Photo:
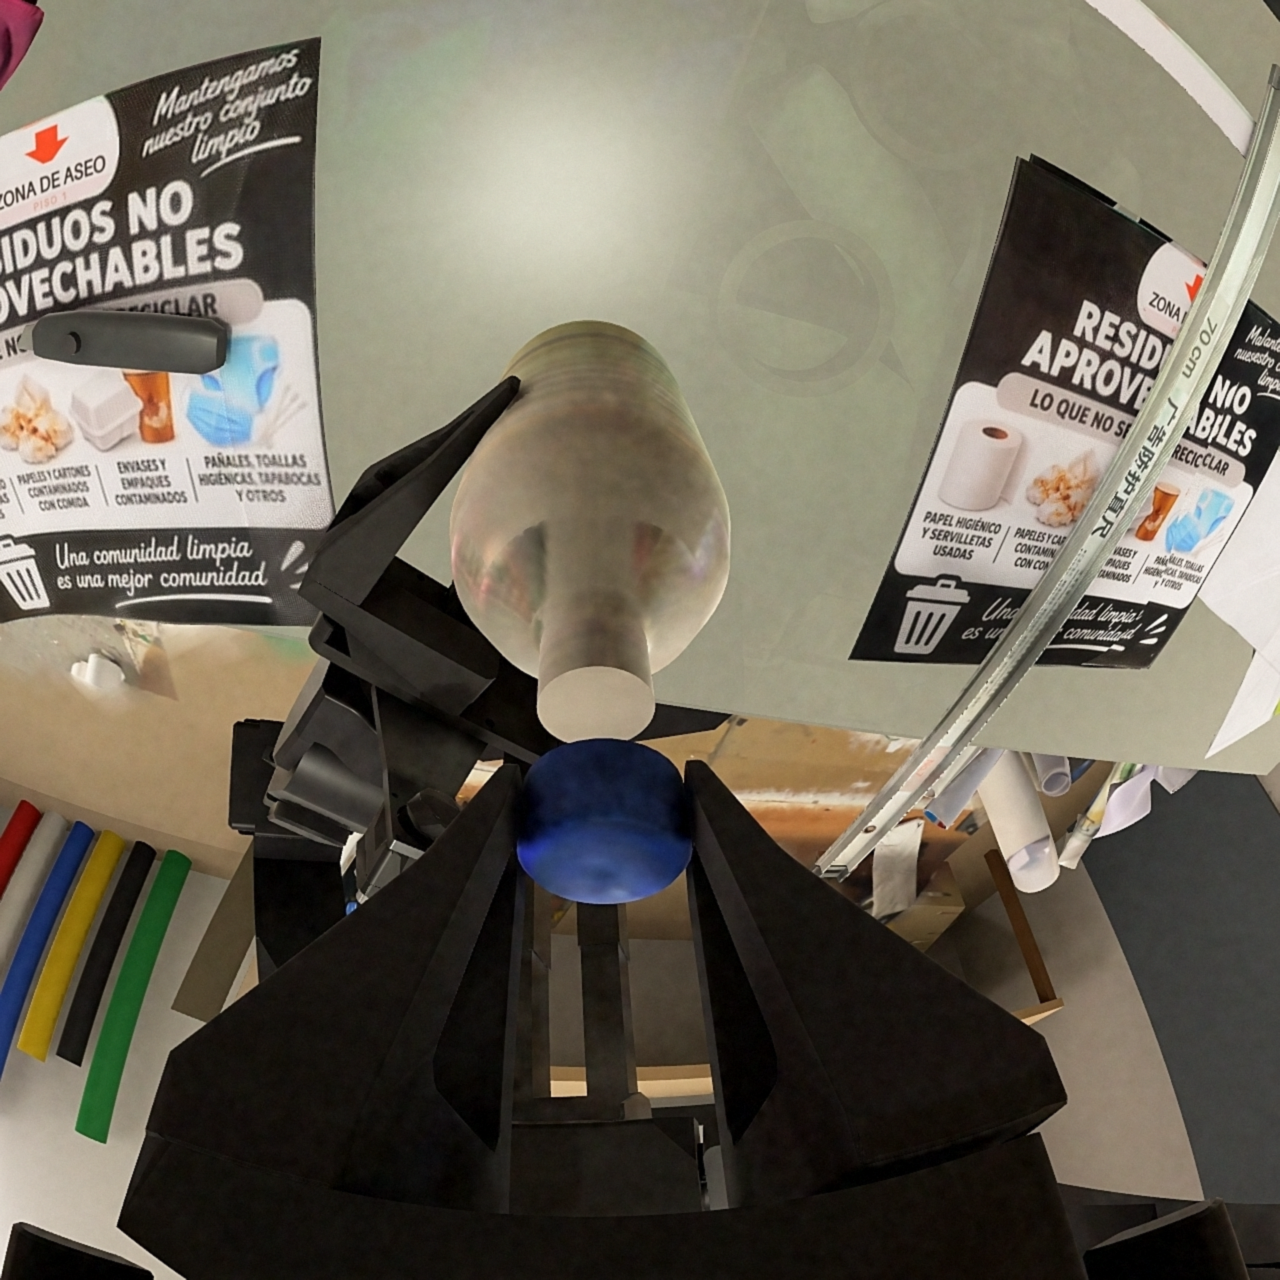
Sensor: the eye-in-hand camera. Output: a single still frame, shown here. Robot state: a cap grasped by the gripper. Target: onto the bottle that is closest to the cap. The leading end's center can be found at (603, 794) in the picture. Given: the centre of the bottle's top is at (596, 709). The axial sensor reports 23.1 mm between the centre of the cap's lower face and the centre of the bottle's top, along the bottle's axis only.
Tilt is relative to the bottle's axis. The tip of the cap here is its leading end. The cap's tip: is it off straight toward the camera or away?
Away, by 5°.

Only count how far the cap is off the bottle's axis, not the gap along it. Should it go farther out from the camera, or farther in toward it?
Farther out from the camera, 3.0 mm.

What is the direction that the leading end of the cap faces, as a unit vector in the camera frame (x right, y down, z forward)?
[-0.05, -0.59, 0.81]

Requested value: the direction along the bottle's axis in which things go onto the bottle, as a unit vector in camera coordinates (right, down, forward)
[-0.08, -0.65, 0.75]

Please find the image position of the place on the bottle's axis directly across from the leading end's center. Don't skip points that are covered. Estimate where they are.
(600, 803)

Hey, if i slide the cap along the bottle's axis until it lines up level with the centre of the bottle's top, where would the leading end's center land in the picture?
(599, 699)

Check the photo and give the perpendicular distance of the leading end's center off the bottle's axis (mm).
3.0
